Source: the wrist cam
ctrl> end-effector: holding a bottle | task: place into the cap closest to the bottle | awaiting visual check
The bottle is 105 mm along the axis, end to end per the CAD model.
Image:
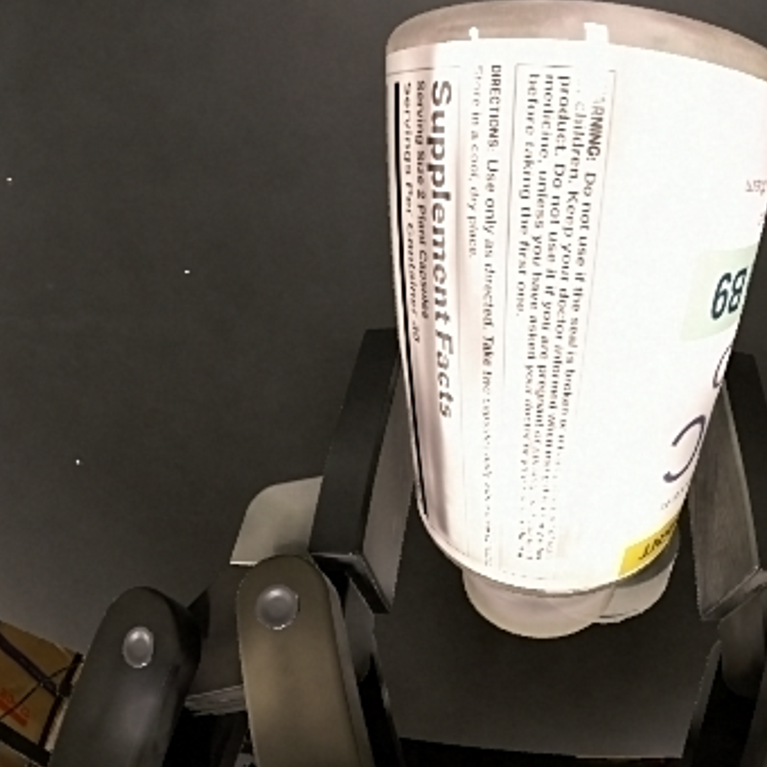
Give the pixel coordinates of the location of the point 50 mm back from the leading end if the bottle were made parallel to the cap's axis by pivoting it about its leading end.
[539, 377]
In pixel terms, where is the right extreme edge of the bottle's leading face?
[616, 580]
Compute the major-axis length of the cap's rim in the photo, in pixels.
135 px
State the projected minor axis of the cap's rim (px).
97 px
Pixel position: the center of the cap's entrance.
[604, 527]
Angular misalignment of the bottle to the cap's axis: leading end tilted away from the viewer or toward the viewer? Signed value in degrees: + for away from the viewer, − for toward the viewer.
0.8
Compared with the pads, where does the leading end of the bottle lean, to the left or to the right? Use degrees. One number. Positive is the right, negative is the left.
0.6
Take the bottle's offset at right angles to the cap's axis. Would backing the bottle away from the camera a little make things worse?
No
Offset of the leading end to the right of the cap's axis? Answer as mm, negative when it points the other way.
-14.8
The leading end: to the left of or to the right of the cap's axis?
left
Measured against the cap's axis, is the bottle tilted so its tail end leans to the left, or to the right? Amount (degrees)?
right, 3.7°
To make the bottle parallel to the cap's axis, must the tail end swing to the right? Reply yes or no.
no
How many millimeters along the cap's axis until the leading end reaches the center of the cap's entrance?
4.1 mm
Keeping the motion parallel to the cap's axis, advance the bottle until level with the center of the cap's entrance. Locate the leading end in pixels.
[540, 583]
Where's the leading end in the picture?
[540, 572]
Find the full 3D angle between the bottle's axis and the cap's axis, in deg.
3.8°
